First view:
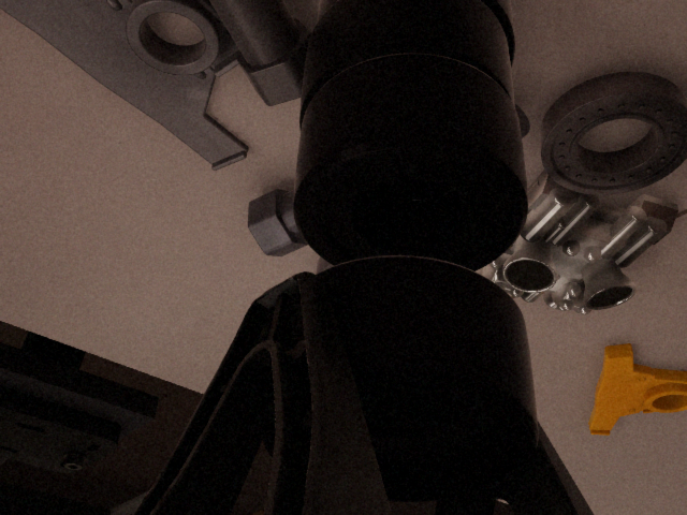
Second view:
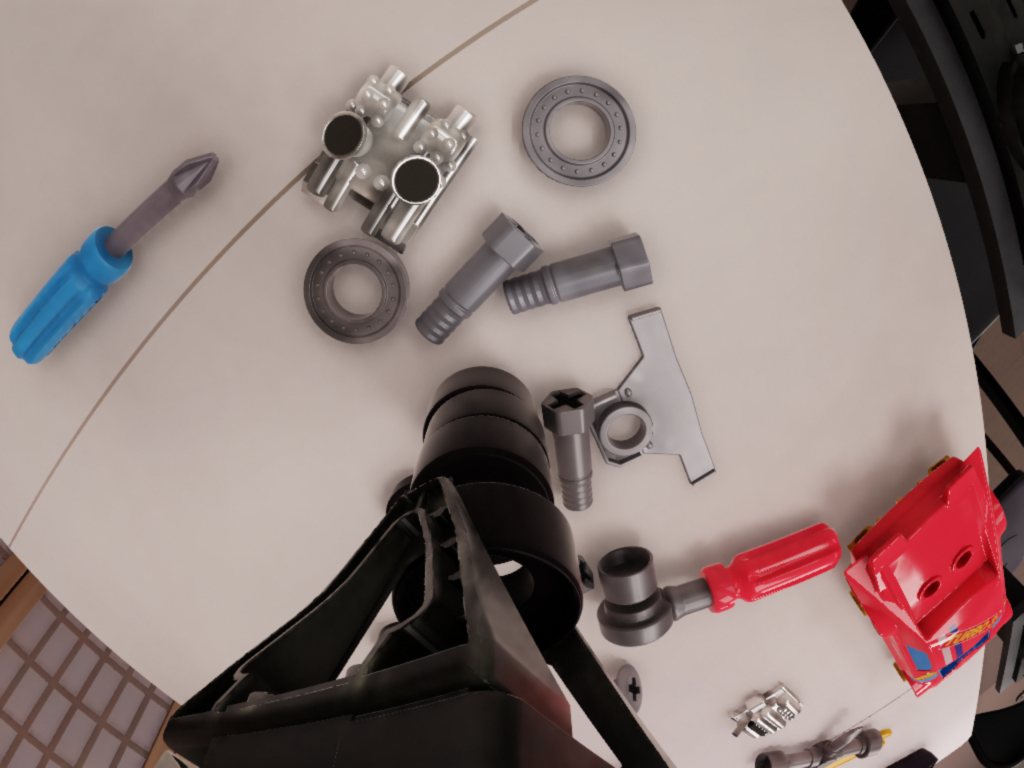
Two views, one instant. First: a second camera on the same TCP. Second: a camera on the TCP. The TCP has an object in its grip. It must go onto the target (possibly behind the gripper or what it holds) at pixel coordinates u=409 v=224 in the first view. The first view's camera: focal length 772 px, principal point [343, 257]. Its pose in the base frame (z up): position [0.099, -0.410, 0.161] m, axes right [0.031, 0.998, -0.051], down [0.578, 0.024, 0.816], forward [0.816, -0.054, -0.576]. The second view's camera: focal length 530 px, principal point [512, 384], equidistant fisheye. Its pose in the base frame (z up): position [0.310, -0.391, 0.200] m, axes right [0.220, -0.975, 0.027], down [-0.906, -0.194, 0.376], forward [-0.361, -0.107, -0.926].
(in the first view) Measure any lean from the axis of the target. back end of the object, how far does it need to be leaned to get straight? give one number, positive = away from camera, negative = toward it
+5°
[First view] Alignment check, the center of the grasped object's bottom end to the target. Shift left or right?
right
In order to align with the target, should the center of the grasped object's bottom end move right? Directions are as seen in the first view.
yes
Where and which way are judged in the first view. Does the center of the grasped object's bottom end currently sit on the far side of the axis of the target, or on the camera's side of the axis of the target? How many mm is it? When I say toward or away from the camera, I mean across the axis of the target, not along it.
far side, 5.0 mm
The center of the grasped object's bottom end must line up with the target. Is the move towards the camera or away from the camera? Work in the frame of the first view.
towards
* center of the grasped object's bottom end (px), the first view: [399, 329]
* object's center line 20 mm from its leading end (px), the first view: [397, 429]
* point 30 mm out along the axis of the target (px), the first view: [408, 365]
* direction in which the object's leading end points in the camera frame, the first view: [0.06, -0.76, 0.64]
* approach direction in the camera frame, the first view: [0.05, -0.82, 0.58]
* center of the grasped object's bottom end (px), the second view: [488, 544]
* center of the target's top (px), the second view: [481, 514]
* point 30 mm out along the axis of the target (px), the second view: [478, 582]
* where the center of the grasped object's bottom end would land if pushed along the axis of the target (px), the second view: [489, 501]
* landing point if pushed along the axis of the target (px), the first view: [400, 239]
